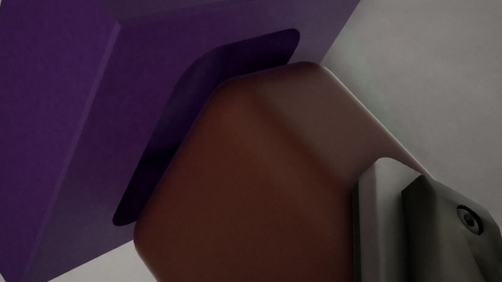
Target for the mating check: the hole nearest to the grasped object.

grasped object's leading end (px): (212, 142)
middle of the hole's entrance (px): (204, 132)
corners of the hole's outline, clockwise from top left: (190, 53), (311, 22), (214, 184), (103, 235)
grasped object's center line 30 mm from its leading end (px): (299, 247)
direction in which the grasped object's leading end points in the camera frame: [-0.61, -0.70, 0.36]
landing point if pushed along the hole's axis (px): (206, 135)
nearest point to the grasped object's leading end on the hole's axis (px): (211, 139)
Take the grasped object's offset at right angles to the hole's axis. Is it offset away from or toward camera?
Away
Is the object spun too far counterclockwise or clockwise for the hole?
Clockwise
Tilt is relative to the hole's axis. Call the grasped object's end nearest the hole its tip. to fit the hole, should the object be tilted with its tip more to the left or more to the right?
left
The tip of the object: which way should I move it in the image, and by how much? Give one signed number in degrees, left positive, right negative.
2°
